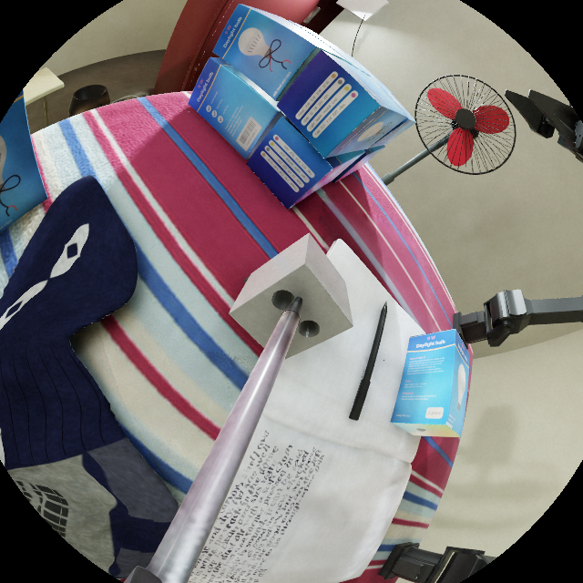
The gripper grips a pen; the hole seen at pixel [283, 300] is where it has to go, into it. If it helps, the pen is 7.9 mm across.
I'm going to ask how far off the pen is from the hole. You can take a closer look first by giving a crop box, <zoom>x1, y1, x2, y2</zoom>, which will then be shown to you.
<zoom>230, 260, 340, 370</zoom>
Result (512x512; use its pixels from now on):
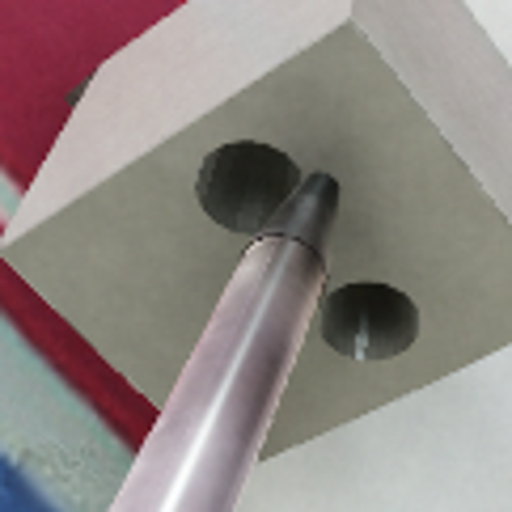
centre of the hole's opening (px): (250, 189)
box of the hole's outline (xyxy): [194, 140, 306, 236]
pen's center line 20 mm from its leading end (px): (274, 291)
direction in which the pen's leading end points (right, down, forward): [0.23, -0.42, 0.88]
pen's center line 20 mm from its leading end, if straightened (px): (303, 310)
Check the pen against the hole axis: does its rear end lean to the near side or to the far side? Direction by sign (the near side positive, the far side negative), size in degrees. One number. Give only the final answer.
3
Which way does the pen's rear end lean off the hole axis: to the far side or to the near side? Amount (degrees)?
3° to the near side
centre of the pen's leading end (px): (322, 184)
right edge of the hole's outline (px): (306, 201)
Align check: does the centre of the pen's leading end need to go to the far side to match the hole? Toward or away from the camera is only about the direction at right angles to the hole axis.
yes
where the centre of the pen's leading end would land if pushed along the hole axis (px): (323, 179)
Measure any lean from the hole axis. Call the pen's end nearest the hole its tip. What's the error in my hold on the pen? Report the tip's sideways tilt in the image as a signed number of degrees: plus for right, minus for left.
8°
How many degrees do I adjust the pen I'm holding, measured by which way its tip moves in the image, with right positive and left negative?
-8°
